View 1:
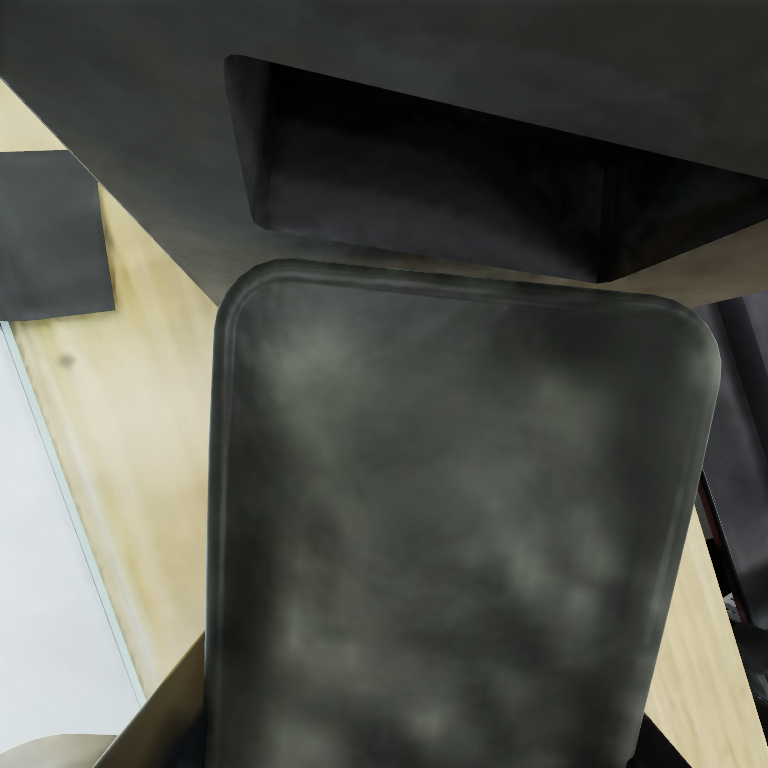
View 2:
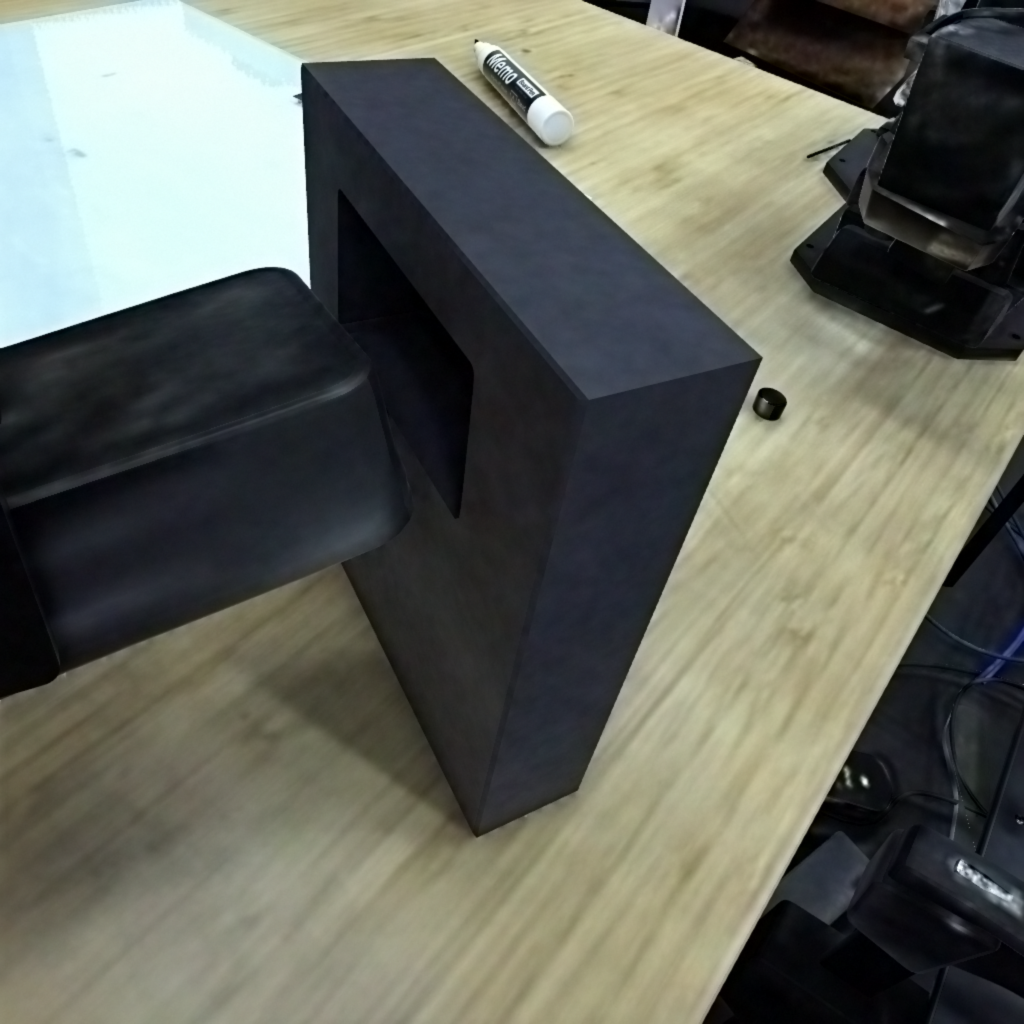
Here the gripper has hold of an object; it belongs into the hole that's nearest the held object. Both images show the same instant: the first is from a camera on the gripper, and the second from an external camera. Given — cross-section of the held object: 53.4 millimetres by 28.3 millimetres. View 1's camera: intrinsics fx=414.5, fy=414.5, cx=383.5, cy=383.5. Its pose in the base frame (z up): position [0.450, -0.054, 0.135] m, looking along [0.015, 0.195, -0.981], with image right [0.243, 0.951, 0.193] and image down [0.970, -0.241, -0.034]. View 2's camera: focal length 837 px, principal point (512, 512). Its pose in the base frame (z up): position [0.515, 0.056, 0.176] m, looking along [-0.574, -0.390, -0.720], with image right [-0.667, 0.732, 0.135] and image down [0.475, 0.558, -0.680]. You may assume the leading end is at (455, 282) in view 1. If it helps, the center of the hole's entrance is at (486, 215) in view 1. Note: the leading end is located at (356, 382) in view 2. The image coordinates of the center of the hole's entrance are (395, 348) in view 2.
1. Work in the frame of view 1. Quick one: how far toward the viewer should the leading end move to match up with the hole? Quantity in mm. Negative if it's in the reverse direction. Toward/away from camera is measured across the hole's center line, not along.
6

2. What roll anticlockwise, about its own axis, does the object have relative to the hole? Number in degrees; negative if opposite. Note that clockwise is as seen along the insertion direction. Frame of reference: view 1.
12

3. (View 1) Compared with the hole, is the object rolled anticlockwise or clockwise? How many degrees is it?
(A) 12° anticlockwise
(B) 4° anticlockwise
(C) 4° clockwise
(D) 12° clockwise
A

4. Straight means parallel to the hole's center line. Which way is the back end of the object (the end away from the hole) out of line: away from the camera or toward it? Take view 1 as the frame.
Away from the camera

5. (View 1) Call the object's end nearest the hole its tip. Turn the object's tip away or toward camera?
away

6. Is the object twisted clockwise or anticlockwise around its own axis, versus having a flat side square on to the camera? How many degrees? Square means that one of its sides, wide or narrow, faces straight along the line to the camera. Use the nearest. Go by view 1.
7° clockwise

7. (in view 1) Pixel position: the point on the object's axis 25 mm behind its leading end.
(433, 467)

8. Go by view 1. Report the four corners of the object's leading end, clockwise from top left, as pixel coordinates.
(246, 240), (710, 287), (581, 308), (307, 279)

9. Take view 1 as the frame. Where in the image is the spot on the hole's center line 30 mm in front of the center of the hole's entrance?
(466, 473)

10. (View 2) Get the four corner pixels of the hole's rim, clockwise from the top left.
(335, 183), (478, 372), (458, 524), (338, 331)

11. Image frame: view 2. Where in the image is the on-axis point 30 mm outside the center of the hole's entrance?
(212, 383)

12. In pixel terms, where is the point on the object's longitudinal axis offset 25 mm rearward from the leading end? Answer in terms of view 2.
(212, 434)

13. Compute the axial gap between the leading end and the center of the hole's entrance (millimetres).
6

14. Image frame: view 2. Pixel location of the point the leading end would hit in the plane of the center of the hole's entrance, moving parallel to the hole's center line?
(391, 375)

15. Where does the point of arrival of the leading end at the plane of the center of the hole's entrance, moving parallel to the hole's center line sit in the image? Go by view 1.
(459, 235)

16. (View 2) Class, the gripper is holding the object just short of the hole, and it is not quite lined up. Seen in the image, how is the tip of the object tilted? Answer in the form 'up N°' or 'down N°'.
up 8°
